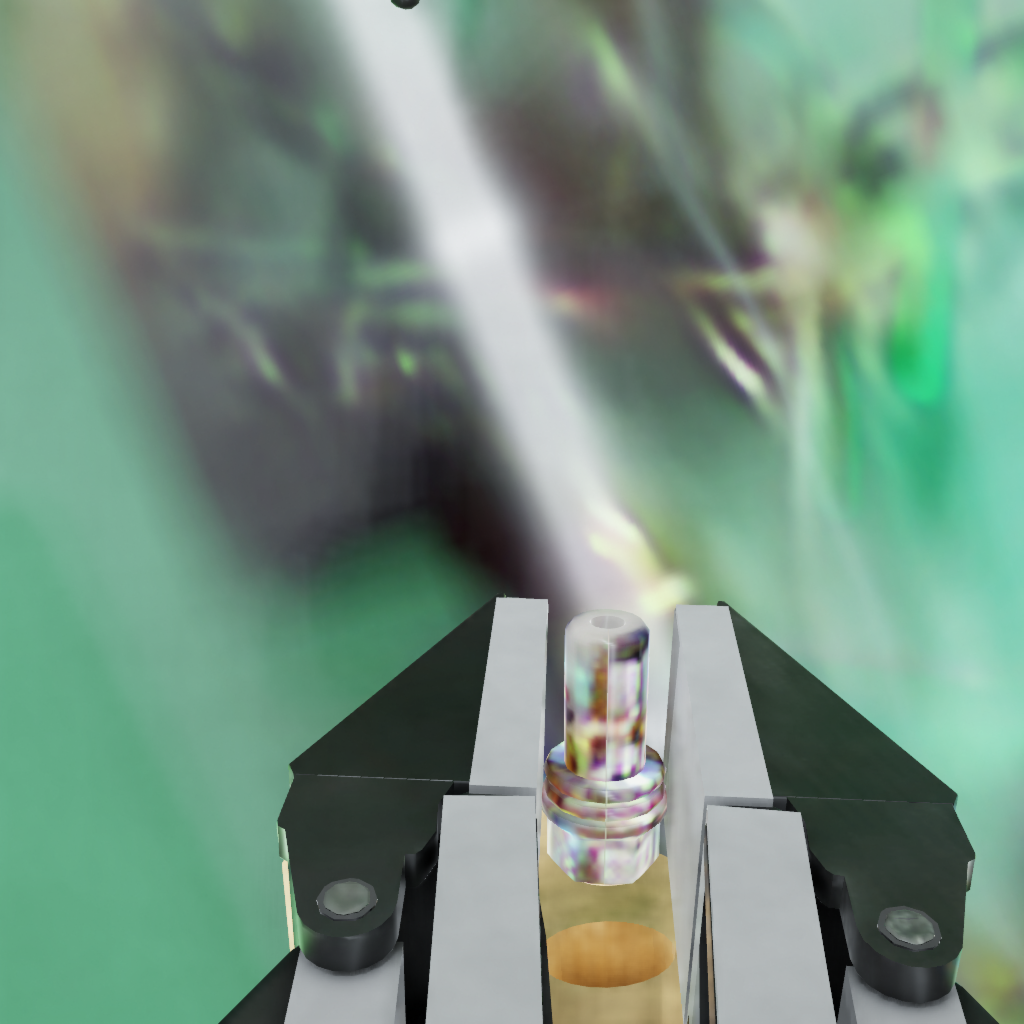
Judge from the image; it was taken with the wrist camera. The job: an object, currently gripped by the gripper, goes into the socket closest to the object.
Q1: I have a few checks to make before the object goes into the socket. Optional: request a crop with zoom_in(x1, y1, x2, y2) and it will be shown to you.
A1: zoom_in(230, 434, 820, 1024)
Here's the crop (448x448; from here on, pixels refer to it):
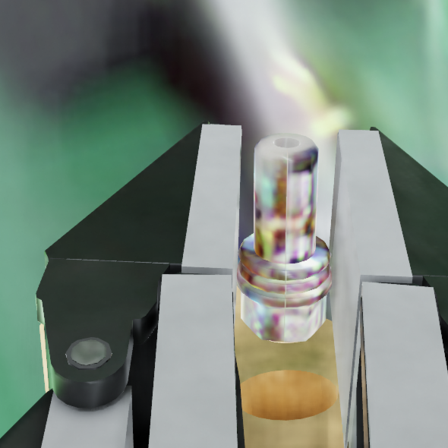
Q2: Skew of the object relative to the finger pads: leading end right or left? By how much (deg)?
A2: 1° right
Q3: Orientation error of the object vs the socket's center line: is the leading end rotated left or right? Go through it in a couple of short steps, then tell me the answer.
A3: Leading end at (283, 323)
30 mm back along its center line: (286, 149)
If it were straight, that would be at (271, 139)
The difference has a component of 14.1 px right
At about 6.54 px/mm, that's 14.1 / 6.54 = 2.2 mm
Its rear end leans asin(2.2 / 30) = 4° that way, so its leading end points left
Final answer: left
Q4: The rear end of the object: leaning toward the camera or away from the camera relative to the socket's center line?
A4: toward
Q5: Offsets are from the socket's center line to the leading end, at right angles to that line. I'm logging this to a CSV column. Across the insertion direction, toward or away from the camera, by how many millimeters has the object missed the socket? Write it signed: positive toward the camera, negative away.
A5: -4.7
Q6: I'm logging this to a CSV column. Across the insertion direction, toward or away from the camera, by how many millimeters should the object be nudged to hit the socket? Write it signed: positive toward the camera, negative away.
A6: 4.7
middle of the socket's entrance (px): (285, 393)
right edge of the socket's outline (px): (338, 391)
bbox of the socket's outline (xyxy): [233, 370, 338, 420]
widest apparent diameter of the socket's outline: 105 px
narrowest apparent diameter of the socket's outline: 50 px
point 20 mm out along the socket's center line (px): (278, 269)
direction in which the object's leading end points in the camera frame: [0.00, 0.96, 0.29]
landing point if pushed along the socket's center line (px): (286, 379)
